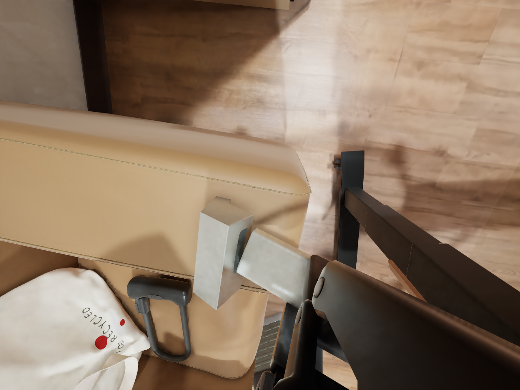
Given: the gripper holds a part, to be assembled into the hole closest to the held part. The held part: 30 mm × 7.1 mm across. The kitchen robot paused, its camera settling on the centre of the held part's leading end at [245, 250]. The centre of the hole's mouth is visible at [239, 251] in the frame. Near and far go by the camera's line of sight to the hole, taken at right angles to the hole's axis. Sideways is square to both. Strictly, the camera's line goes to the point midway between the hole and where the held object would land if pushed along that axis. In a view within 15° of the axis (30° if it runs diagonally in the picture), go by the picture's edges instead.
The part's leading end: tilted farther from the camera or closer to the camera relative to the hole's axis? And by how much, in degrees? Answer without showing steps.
15° closer
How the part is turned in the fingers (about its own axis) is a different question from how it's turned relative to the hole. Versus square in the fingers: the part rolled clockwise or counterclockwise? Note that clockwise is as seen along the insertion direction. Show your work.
Across its leading end, its midline runs from [236, 270] to [254, 228]
Square in the fingers, that would run from [238, 269] to [252, 229]
So it's rolled about 8° clockwise
=> clockwise
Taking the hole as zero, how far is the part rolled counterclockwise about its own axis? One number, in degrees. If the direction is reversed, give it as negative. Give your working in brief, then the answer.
Across its leading end, its midline runs from [236, 270] to [254, 228]
Matched to the hole, that would run from [238, 268] to [252, 230]
So it's rolled about 10° clockwise
=> -10
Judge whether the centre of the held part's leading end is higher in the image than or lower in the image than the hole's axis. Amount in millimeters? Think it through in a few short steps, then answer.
Leading end at [245, 250], hole at [239, 251]
Gap along the axis ≈ 3.0 mm
Pushed straight in, it lands at [241, 248]
Its miss has a component of 3.9 px up in the image
Scale that way ≈ 1.68 px/mm
Offset = 3.9 / 1.68 = 2.3 mm
=> 2.3 mm higher
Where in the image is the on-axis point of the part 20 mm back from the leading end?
[274, 266]
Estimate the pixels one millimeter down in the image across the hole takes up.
1.7
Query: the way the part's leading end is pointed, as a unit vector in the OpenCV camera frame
[-0.88, -0.41, 0.24]
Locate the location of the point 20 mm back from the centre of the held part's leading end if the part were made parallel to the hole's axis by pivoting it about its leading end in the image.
[273, 265]
